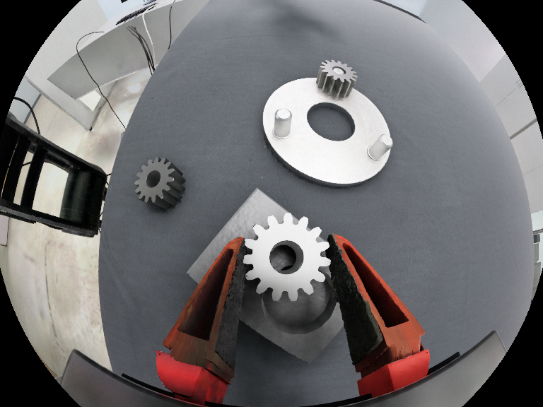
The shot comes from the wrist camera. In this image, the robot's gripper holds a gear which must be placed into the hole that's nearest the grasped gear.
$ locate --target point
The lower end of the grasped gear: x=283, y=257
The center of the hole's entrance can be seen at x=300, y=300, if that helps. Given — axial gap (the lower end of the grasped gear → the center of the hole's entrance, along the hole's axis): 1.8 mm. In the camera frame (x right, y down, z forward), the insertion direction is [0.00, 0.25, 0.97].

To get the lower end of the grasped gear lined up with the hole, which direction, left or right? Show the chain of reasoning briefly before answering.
Leading end at x=283, y=257, hole at x=300, y=300
Gap along the axis ≈ 1.8 mm
Pushed straight in, it lands at x=283, y=257
Its miss has a component of 17.2 px left
Scale that way ≈ 1.68 px/mm
Offset = 17.2 / 1.68 = 10.2 mm
Final answer: Right
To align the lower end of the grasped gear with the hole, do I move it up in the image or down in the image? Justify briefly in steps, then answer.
Leading end at x=283, y=257, hole at x=300, y=300
Gap along the axis ≈ 1.8 mm
Pushed straight in, it lands at x=283, y=257
Its miss has a component of 43.9 px up in the image
Scale that way ≈ 1.63 px/mm
Offset = 43.9 / 1.63 = 26.9 mm
Final answer: Down
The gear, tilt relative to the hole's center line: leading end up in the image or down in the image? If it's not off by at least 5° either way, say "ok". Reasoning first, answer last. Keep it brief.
Leading end at x=283, y=257
20 mm back along its center line: x=285, y=257
If it were straight, that would be at x=286, y=258
The difference has a component of 1.4 px up in the image
At about 2.05 px/mm, that's 1.4 / 2.05 = 0.7 mm
Its back end leans asin(0.7 / 20) = 2° that way, so its leading end points down in the image
Final answer: ok
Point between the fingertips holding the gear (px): x=285, y=247
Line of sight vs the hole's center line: 17°
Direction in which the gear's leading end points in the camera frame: [0.00, 0.28, 0.96]
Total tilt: 2°
